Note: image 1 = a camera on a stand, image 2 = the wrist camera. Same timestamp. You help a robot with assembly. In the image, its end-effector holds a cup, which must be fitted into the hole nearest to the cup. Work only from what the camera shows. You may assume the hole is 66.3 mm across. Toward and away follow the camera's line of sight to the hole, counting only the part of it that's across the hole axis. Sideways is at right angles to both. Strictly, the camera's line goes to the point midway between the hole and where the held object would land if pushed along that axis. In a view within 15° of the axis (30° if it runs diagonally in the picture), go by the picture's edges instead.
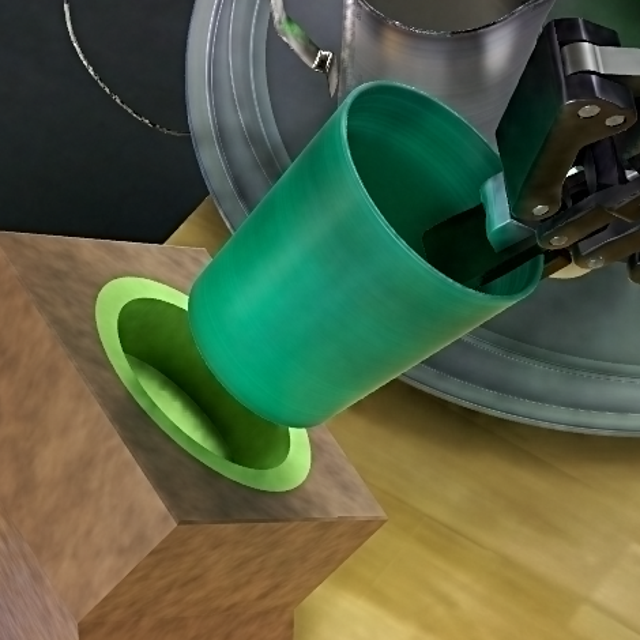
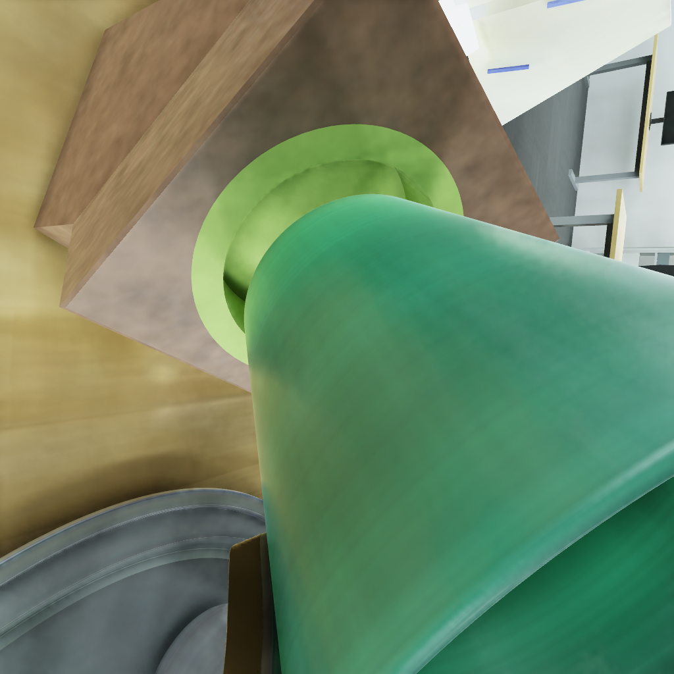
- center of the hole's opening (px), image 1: [204, 382]
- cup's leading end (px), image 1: [259, 351]
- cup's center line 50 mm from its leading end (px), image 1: [369, 255]
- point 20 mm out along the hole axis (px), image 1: [248, 339]
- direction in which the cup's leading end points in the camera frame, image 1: [-0.63, 0.55, 0.55]
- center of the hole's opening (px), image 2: [338, 273]
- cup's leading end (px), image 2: [354, 305]
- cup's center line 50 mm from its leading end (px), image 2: [467, 442]
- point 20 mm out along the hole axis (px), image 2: [363, 314]
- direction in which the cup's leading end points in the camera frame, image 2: [-0.34, -0.50, 0.80]
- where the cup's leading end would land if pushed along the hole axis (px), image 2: [327, 261]
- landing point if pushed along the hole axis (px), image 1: [213, 397]

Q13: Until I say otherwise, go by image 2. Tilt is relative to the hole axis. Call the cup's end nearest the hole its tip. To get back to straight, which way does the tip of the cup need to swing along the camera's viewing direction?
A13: Toward the camera

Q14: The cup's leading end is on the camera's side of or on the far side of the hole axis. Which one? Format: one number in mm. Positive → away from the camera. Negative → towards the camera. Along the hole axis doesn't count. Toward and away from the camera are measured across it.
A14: -5.6

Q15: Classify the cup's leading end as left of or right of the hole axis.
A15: left

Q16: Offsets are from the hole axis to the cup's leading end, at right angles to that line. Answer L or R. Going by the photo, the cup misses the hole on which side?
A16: L

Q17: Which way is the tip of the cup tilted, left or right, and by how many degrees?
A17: Left, 4 degrees

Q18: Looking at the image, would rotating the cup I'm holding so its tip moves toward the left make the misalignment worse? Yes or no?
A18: Yes

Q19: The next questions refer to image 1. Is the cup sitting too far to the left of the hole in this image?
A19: No

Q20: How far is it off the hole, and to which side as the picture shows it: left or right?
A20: 4.8 mm to the right
